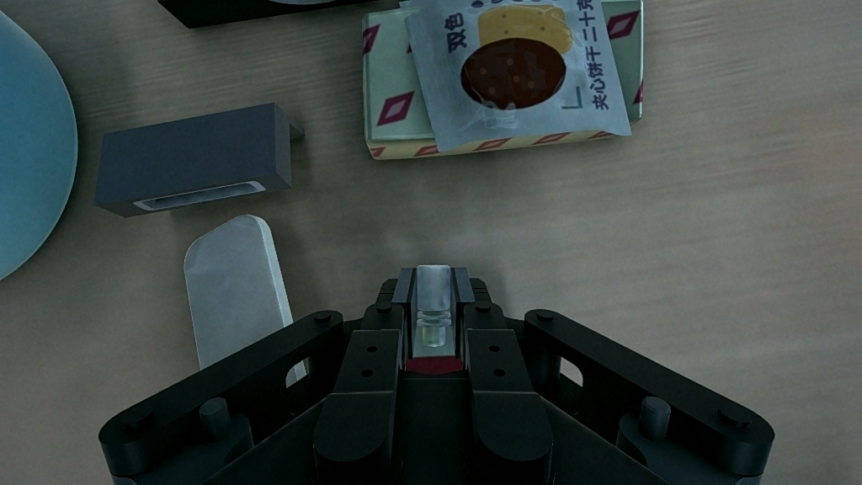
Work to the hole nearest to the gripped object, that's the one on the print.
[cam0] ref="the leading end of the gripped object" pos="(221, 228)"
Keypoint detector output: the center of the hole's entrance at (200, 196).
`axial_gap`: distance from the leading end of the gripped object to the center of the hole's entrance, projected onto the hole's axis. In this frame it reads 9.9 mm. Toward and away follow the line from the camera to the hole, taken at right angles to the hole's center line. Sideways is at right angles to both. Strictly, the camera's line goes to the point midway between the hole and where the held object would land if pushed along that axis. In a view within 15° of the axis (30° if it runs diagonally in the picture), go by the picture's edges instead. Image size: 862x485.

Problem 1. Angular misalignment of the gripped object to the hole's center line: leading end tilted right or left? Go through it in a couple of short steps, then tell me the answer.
Leading end at (221, 228)
50 mm back along its center line: (241, 323)
If it were straight, that would be at (219, 329)
The difference has a component of 21.5 px right
At about 2.47 px/mm, that's 21.5 / 2.47 = 8.7 mm
Its tail end leans asin(8.7 / 50) = 10° that way, so its leading end points left
Answer: left
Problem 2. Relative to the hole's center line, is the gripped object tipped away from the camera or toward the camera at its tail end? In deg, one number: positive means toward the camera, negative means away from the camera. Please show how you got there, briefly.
If it were straight, the gripped object would be seen about 68° from end-on
It's seen about 63° from end-on
Its tail end leans 68 - 63 = 5° toward the camera, so its leading end points away from the camera
Answer: 5
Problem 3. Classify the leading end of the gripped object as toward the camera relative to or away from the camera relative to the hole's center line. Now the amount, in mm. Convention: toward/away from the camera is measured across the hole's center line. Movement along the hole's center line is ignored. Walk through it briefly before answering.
Leading end at (221, 228), hole at (200, 196)
Gap along the axis ≈ 9.9 mm
Pushed straight in, it lands at (222, 210)
Its miss has a component of 12.6 px away from the camera
Scale that way ≈ 0.87 px/mm
Offset = 12.6 / 0.87 = 14.5 mm
Answer: away, 14.5 mm
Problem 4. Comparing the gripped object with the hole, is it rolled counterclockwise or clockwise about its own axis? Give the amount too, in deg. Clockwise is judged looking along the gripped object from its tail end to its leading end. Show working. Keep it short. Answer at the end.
Across its leading end, its midline runs from (195, 243) to (249, 212)
Matched to the hole, that would run from (187, 241) to (256, 215)
So it's rolled about 16° counterclockwise
Answer: counterclockwise, 16°
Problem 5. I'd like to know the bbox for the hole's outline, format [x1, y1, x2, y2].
[138, 182, 259, 209]
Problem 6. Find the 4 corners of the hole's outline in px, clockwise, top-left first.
(138, 201), (248, 182), (259, 190), (154, 209)
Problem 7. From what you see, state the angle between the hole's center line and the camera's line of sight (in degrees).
64°
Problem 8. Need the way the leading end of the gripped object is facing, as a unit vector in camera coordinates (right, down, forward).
[-0.35, -0.89, 0.29]
